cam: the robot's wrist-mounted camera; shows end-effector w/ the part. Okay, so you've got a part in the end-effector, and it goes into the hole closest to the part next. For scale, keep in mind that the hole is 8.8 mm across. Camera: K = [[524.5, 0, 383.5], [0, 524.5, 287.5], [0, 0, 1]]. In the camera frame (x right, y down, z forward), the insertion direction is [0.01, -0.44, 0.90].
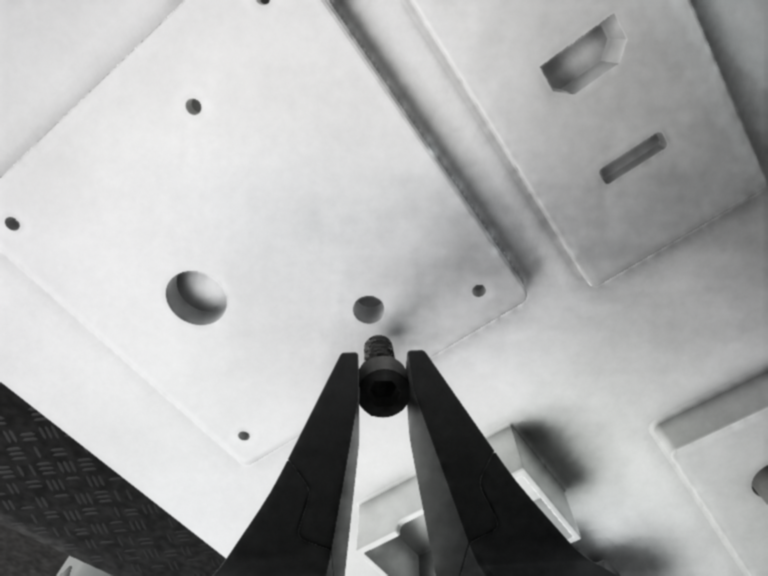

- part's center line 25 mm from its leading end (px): (383, 387)
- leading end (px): (378, 347)
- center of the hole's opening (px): (368, 310)

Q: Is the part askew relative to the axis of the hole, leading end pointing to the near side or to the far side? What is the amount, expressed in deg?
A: far side, 10.5°

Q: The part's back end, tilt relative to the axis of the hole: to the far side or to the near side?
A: near side

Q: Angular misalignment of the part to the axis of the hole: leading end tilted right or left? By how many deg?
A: left, 3.4°
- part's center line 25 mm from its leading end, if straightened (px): (375, 403)

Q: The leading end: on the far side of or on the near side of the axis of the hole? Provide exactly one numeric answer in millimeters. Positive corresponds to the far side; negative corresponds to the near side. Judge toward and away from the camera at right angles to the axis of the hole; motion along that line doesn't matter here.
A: 9

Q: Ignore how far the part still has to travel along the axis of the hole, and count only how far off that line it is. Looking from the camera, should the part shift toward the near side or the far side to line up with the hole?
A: Near side
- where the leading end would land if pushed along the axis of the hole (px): (378, 337)
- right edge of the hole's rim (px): (384, 310)
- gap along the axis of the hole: 6 mm

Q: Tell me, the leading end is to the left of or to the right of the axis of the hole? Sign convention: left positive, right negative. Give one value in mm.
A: -3
